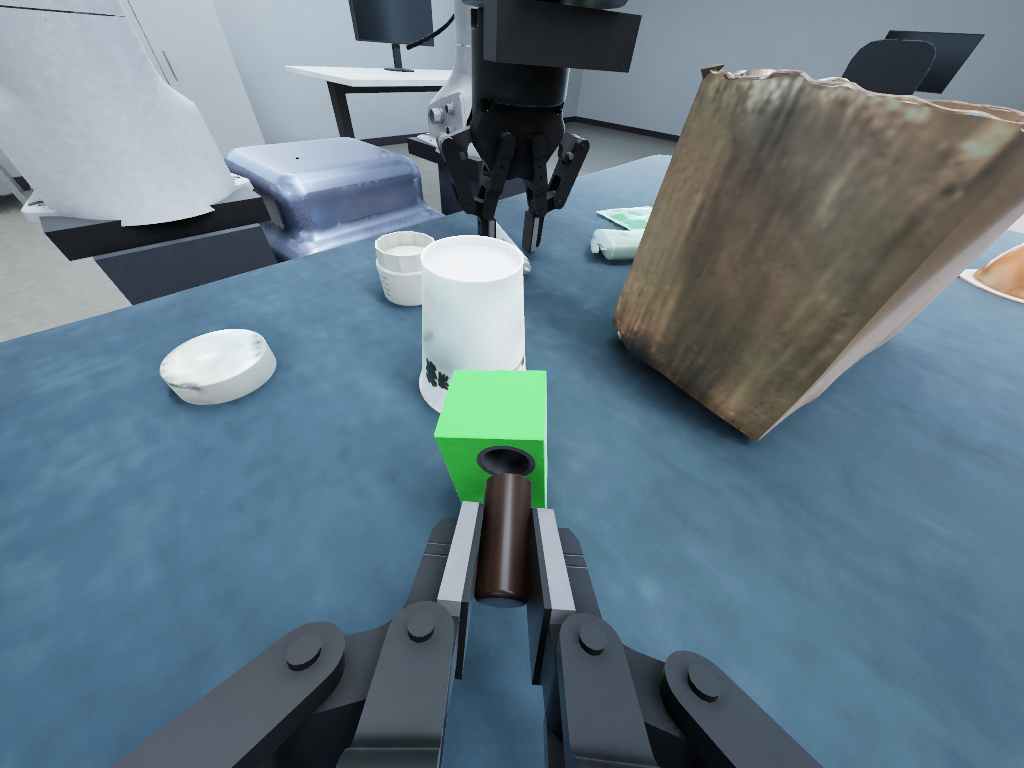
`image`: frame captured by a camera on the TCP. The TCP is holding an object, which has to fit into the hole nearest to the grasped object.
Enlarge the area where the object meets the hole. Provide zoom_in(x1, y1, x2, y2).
zoom_in(370, 390, 640, 660)
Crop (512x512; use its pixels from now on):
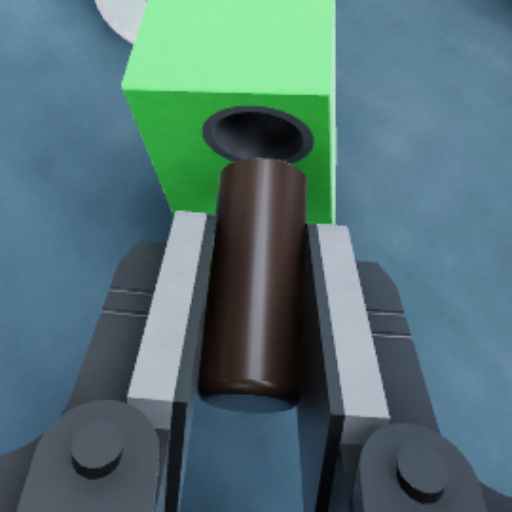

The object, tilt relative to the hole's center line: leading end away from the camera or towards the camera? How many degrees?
towards, 1°

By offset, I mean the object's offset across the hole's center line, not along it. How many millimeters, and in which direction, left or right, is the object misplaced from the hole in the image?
2 mm, right

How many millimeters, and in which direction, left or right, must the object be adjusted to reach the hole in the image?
2 mm, left

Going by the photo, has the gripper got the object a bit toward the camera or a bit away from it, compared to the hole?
A bit away from the camera, 2 mm.

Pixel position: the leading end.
(263, 178)

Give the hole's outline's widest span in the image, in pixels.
91 px

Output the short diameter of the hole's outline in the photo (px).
49 px

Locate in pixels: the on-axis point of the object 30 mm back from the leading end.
(250, 370)

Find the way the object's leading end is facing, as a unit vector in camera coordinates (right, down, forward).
[0.06, -0.72, 0.69]

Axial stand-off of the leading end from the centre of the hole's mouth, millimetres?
7 mm

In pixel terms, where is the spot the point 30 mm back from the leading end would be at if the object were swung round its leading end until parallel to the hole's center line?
(242, 368)

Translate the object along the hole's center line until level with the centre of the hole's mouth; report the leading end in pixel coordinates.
(266, 144)
